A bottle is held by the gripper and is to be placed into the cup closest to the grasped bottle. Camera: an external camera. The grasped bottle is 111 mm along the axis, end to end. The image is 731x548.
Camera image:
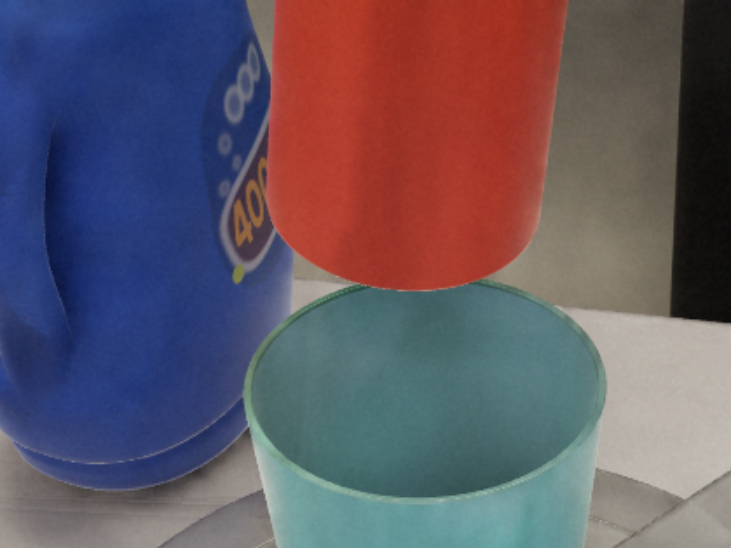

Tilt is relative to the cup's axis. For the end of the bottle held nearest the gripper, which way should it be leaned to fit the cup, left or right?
left
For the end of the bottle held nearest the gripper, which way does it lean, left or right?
right
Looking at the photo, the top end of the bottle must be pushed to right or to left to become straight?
left
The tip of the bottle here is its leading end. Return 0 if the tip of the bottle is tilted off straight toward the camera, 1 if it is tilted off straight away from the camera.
1
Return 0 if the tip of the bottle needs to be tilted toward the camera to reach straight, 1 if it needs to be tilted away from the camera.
0
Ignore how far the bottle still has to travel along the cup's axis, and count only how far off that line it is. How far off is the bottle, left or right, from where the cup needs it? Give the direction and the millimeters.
1.9 mm left
